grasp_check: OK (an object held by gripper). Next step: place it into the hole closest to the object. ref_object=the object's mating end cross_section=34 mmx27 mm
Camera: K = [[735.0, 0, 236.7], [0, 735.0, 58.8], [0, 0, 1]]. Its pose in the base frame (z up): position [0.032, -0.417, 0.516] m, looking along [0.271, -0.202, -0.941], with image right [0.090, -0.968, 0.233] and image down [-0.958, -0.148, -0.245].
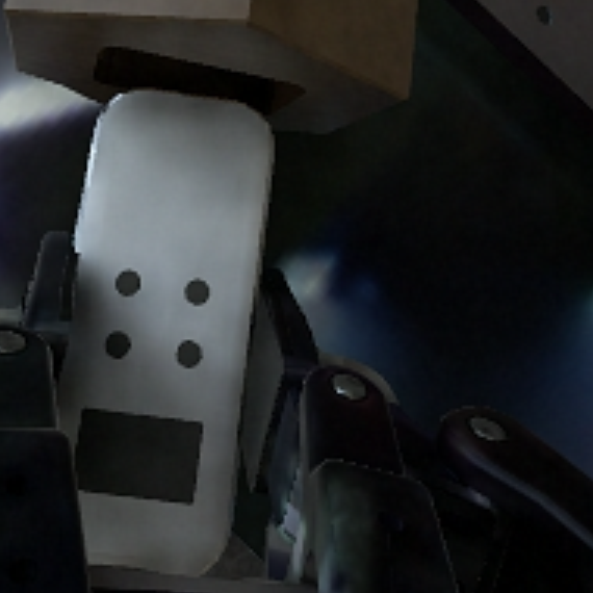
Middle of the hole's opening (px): (194, 84)
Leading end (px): (190, 106)
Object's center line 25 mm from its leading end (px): (171, 230)
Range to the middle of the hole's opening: 14.1 cm
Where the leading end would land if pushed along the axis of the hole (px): (192, 97)
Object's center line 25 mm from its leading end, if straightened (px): (168, 230)
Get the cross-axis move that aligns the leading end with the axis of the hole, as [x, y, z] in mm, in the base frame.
[0.1, 1.5, 10.7]
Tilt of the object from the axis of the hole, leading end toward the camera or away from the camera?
Away
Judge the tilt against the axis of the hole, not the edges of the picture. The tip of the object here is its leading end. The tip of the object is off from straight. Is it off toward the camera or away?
away
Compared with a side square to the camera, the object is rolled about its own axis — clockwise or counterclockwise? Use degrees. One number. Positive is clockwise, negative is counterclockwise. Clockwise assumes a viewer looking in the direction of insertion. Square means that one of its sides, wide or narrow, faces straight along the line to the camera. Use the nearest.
0
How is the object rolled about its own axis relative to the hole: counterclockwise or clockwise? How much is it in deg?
9 deg counterclockwise
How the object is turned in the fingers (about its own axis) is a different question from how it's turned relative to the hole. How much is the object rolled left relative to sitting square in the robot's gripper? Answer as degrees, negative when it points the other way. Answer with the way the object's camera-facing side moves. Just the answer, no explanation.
7
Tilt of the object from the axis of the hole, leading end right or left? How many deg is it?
1 deg left
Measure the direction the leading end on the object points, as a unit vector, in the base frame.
[1.00, -0.04, -0.03]
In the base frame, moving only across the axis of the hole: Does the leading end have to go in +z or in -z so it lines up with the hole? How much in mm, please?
10.7 mm +z
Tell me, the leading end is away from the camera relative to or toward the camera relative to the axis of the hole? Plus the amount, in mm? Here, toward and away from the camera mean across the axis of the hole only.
Unclear from this view: probably between 3.0 mm away and 14.0 mm away. A closer look or another angle would help.
